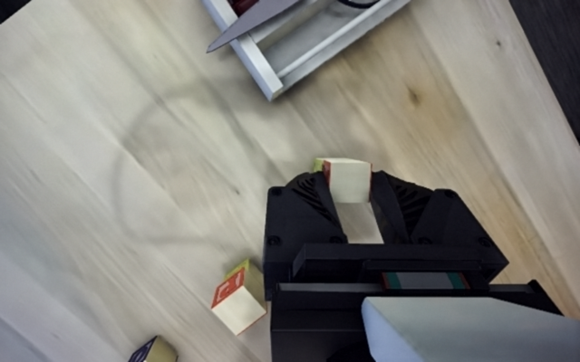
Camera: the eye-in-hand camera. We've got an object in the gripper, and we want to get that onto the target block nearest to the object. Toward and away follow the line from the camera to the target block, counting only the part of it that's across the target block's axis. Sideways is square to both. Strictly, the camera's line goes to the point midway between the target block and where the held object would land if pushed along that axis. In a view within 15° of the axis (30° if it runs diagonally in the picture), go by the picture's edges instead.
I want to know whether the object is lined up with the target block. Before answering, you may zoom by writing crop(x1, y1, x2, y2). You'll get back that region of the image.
crop(270, 130, 370, 230)
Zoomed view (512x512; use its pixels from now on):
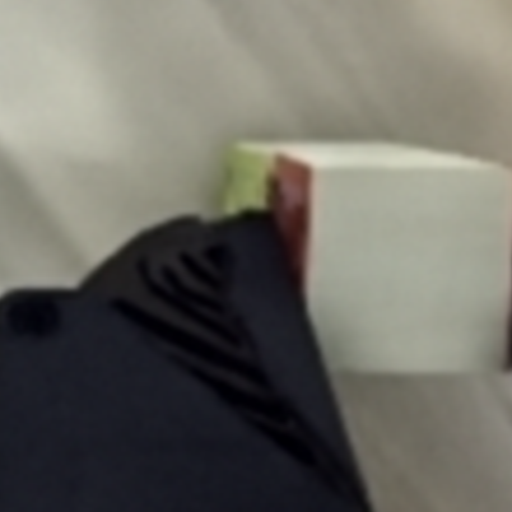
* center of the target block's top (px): x=353, y=242
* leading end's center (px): x=364, y=244
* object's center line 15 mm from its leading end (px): x=386, y=257
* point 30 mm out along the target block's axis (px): x=419, y=271
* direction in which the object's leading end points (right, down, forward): [-0.03, -0.14, 0.99]
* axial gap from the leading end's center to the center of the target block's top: 3.8 mm
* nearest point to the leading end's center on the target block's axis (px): x=360, y=245
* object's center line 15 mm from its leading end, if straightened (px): x=396, y=257
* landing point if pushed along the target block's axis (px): x=356, y=240
